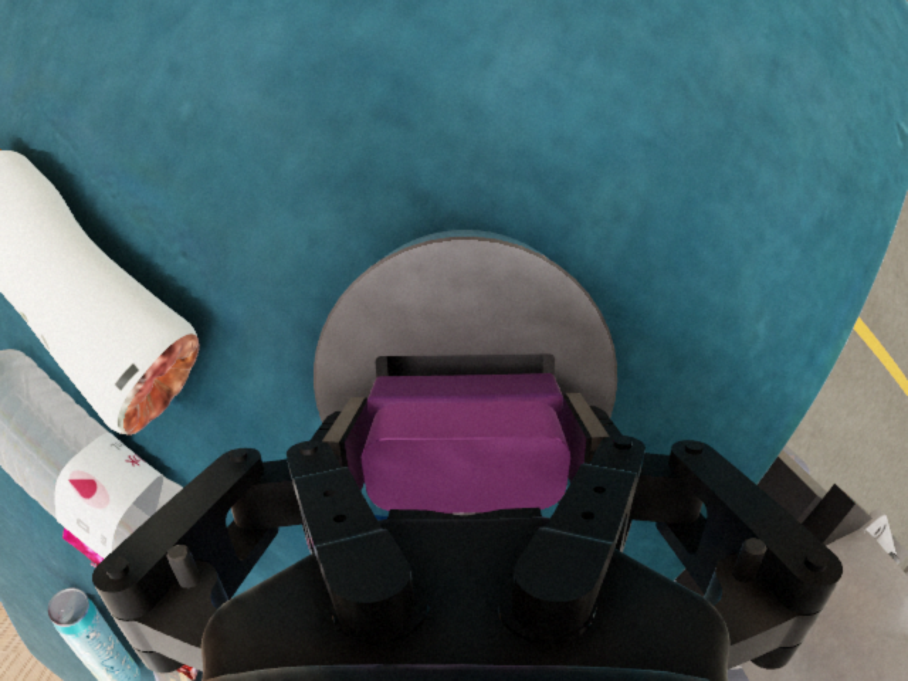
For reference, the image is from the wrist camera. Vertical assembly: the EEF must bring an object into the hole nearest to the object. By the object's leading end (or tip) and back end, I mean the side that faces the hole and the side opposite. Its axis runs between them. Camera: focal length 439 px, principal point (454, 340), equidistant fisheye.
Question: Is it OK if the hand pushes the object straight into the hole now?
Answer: No. Tilt the object's back end 3 degrees closer to the camera, pivoting on its leading end. Shift the object 6 mm closer to the camera. Then push it straight in.
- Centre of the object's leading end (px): (465, 413)
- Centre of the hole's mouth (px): (465, 396)
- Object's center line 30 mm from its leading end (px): (465, 461)
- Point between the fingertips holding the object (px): (466, 422)
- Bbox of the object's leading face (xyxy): [374, 372, 554, 449]
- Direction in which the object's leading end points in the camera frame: [0.02, -0.36, 0.93]
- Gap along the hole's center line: 3 mm
